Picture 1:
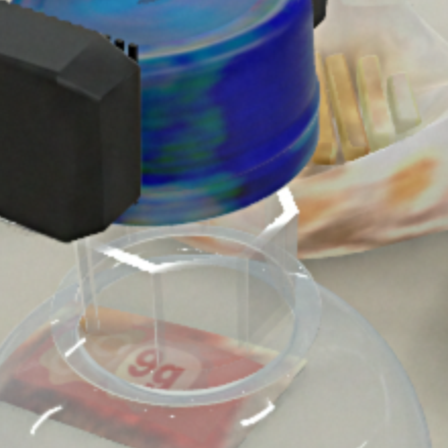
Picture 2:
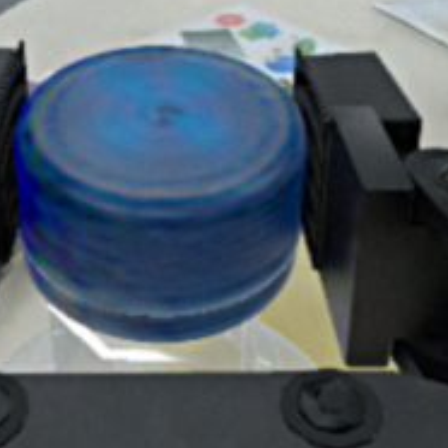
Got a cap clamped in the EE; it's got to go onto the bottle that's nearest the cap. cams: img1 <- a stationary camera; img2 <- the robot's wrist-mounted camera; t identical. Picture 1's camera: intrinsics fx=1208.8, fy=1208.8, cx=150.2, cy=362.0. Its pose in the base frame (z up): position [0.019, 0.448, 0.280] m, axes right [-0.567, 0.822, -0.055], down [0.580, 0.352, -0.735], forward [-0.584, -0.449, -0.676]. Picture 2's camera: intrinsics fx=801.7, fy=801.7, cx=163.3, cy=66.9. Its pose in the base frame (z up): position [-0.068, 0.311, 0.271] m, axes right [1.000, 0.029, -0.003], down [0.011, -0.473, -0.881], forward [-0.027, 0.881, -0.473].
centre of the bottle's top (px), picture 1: (180, 201)
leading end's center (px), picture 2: (159, 234)
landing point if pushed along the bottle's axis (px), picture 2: (159, 283)
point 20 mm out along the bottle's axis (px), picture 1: (172, 36)
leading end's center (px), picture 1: (171, 143)
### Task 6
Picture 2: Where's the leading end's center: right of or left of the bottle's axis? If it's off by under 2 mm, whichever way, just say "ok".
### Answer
ok
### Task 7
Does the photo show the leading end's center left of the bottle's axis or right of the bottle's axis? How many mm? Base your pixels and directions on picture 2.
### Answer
0.3 mm right
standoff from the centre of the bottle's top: 7.5 mm
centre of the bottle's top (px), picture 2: (156, 280)
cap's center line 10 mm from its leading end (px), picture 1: (161, 58)
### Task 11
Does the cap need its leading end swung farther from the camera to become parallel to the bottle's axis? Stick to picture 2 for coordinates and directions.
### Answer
no
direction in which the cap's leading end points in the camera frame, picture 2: [-0.02, 0.85, 0.53]
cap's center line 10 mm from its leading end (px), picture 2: (160, 166)
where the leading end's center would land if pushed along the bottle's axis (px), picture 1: (174, 201)
